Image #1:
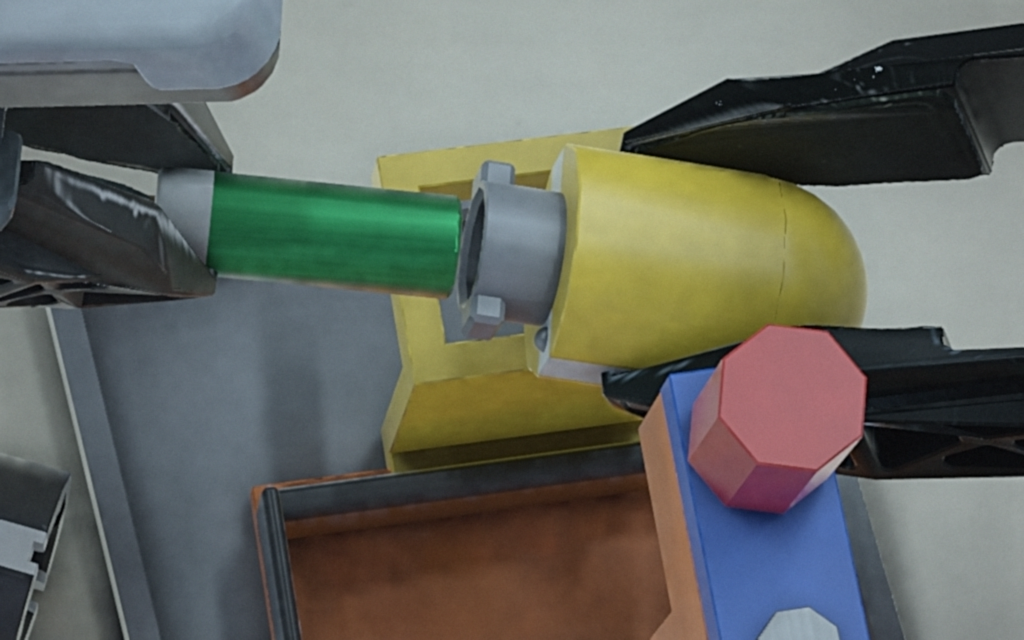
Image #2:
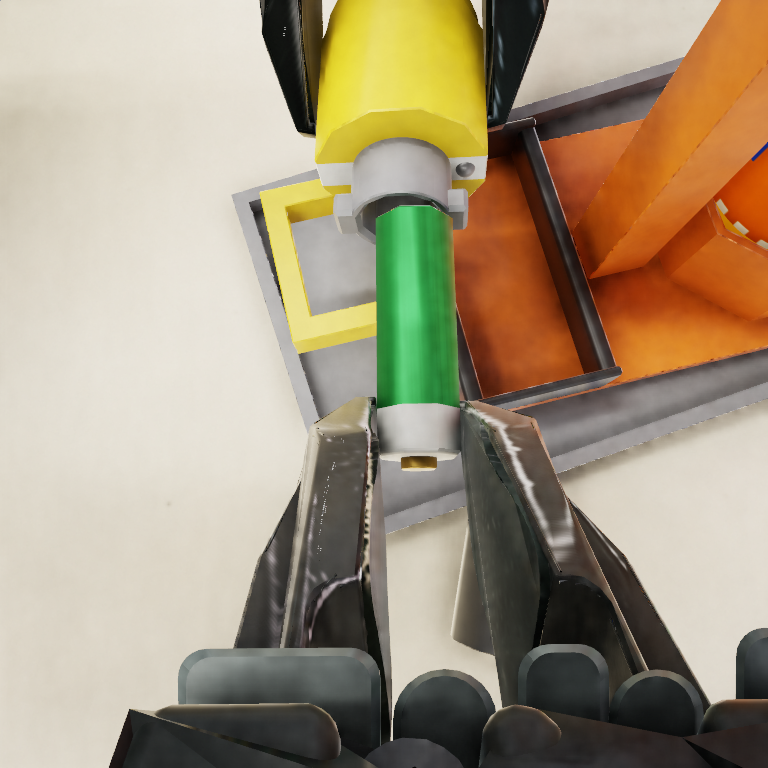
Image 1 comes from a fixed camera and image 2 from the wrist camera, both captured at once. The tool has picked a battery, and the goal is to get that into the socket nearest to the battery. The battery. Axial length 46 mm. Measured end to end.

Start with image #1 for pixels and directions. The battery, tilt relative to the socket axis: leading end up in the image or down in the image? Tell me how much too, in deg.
Up, 3 degrees
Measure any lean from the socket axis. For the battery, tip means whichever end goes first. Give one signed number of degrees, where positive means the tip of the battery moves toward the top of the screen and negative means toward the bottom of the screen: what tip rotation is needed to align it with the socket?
-3
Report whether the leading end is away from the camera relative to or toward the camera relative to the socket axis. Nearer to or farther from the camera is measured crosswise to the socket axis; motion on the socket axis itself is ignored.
Toward
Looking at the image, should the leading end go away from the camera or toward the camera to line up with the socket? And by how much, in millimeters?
Away, 5 mm
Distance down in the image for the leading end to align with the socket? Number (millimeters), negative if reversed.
-1
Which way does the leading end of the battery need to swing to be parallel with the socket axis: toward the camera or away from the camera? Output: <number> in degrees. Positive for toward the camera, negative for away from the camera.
-4
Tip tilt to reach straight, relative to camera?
4° away from the camera.
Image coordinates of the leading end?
(456, 248)
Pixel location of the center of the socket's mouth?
(471, 247)
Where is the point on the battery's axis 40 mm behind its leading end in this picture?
(181, 220)
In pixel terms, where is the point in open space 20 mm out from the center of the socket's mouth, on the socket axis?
(337, 226)
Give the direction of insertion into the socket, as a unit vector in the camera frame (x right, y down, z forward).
[0.97, 0.15, 0.17]
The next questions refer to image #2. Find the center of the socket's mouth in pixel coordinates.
(400, 222)
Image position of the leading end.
(413, 222)
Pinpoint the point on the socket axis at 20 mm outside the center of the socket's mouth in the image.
(399, 316)
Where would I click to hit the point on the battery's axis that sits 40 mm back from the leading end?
(418, 434)
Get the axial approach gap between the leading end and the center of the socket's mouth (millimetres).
3 mm
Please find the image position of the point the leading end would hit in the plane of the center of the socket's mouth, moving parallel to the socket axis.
(413, 208)
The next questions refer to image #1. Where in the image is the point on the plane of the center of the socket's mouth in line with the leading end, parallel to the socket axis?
(476, 251)
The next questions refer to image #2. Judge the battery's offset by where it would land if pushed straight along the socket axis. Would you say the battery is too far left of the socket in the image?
No
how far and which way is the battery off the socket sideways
2 mm right
